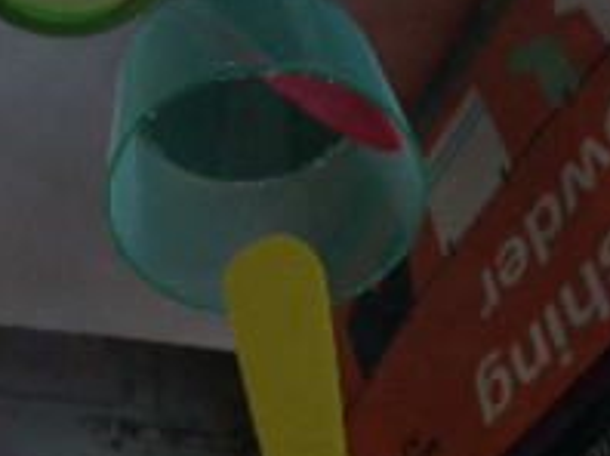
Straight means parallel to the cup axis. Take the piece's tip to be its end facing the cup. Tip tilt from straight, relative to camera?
4° toward the camera.
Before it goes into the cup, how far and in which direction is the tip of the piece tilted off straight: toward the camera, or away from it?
4° toward the camera
